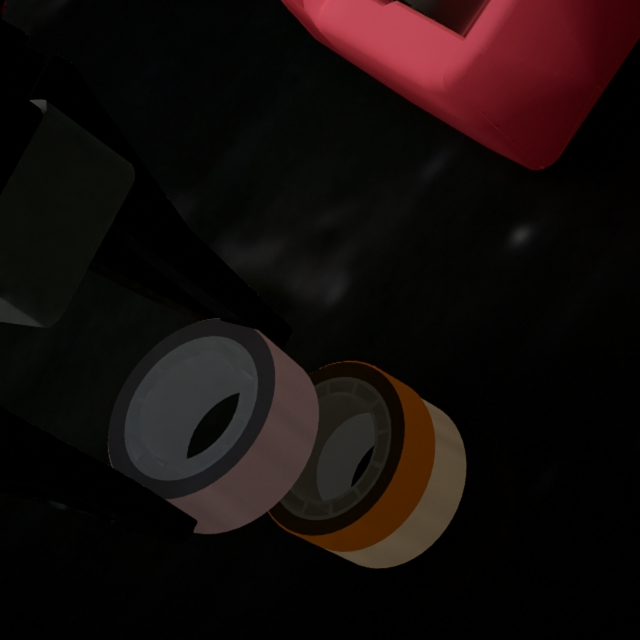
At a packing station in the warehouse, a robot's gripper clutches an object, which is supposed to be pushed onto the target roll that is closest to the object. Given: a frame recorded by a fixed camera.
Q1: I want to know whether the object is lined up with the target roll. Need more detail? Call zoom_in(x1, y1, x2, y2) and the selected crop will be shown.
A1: zoom_in(80, 260, 460, 640)
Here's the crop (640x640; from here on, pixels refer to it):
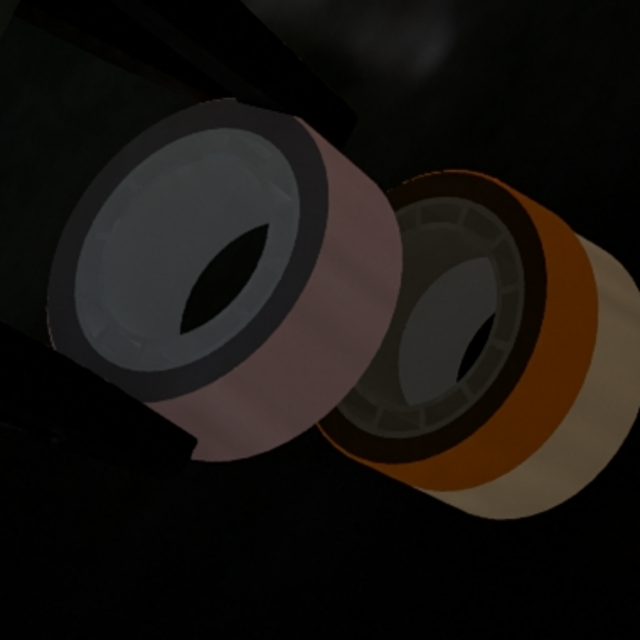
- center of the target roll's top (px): [420, 316]
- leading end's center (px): [260, 307]
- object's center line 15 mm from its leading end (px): [195, 255]
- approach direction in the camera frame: [0.59, 0.35, 0.72]
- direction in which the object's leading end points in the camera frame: [0.52, 0.48, 0.71]
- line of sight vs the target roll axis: 41.7 degrees
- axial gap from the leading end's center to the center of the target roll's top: 29.2 mm
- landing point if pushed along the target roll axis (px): [393, 375]
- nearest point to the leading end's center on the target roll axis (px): [288, 246]
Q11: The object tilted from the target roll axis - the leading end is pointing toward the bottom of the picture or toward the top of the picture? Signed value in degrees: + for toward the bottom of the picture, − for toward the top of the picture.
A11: 8.1
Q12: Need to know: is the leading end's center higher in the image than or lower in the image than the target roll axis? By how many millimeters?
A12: lower, 8.7 mm
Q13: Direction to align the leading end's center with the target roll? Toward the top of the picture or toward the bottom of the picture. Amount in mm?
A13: up, 8.7 mm
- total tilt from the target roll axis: 8.1 degrees
